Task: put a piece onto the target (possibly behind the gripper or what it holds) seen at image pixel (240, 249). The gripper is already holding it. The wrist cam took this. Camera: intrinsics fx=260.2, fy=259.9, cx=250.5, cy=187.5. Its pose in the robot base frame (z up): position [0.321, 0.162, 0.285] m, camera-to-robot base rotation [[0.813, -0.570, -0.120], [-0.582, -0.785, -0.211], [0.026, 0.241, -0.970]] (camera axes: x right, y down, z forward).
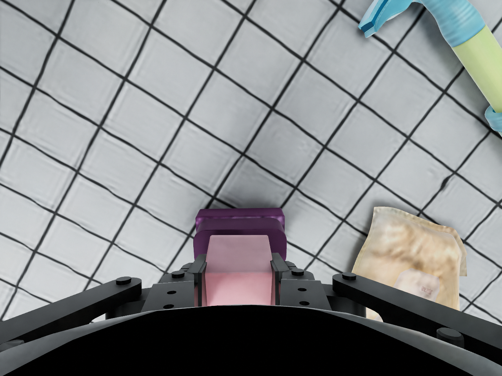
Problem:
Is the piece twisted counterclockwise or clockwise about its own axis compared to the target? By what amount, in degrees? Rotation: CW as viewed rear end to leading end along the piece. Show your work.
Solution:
Across its leading end, its midline runs from (211, 257) to (266, 257)
Matched to the target, that would run from (211, 258) to (266, 256)
So it's rolled about 1° clockwise
Answer: 1° clockwise

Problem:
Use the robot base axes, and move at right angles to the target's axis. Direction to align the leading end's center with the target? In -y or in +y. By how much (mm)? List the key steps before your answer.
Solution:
Move right ≈ 0.5 mm, along [0.79, -0.61, 0.00]
Move away from the camera ≈ 1.6 mm, along [-0.61, -0.79, 0.00]
y: 0.5 × -0.61 + 1.6 × -0.79 = -1.6 mm
Answer: 1.6 mm -y

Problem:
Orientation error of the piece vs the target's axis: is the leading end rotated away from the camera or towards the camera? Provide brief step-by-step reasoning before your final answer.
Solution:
If it were straight, the piece would be seen about 29° from end-on
It's seen about 37° from end-on
Its rear end leans 37 - 29 = 8° away from the camera, so its leading end points towards the camera
Answer: towards

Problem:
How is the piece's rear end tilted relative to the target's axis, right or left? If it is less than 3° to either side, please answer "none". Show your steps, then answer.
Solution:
Leading end at (239, 257)
30 mm back along its center line: (239, 296)
If it were straight, that would be at (238, 289)
The difference has a component of 1.2 px right
At about 2.08 px/mm, that's 1.2 / 2.08 = 0.6 mm
Its rear end leans asin(0.6 / 30) = 1° that way, so its leading end points left
Answer: none

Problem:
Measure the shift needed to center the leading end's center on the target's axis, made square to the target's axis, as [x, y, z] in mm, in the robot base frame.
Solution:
[-0.6, -1.6, 0.0]

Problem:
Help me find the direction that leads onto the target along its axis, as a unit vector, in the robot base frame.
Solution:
[0.00, 0.00, -1.00]

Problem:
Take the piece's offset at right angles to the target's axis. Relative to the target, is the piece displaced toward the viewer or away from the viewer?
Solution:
Toward the viewer
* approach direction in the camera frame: [-0.03, -0.24, 0.97]
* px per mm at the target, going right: 1.6
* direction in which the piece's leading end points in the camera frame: [-0.04, -0.37, 0.93]
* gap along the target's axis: 12.9 mm
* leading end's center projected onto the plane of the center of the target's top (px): (239, 247)
